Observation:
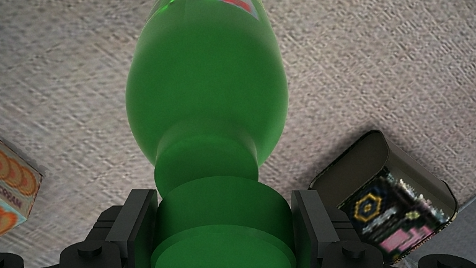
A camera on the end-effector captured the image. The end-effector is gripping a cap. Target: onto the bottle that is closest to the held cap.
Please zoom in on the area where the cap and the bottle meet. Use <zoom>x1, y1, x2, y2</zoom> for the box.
<zoom>120, 58, 330, 268</zoom>
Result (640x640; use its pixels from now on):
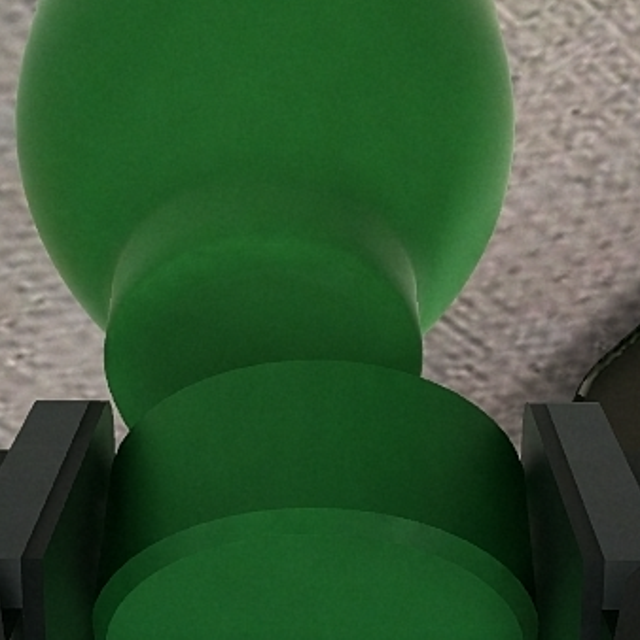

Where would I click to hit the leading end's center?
(317, 497)

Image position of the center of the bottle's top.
(263, 377)

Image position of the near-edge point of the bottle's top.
(261, 246)

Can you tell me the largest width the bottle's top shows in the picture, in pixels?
314 px

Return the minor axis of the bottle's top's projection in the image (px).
244 px

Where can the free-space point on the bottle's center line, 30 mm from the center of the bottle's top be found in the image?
(260, 584)

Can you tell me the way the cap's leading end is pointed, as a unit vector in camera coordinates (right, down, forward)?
[0.00, -0.70, 0.72]

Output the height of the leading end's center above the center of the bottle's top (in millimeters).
18.5 mm

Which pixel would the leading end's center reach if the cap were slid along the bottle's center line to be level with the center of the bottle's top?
(314, 377)

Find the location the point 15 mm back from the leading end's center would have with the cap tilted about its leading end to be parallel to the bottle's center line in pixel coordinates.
(320, 612)

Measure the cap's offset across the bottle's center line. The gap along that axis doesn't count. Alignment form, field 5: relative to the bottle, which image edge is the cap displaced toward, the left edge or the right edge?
Right edge

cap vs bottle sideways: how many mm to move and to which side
5.4 mm, left

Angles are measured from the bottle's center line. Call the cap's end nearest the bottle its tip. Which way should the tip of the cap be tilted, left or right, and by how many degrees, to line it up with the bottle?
Left, 2 degrees

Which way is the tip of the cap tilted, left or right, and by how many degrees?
Right, 2 degrees

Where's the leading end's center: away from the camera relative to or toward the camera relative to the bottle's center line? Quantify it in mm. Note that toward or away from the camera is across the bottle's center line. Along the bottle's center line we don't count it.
Away, 0.1 mm

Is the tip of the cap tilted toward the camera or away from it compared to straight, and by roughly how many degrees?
Toward the camera, 11°

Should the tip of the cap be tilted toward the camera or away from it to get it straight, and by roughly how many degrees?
Away from the camera, 11°

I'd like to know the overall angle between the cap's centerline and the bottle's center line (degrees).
11 degrees
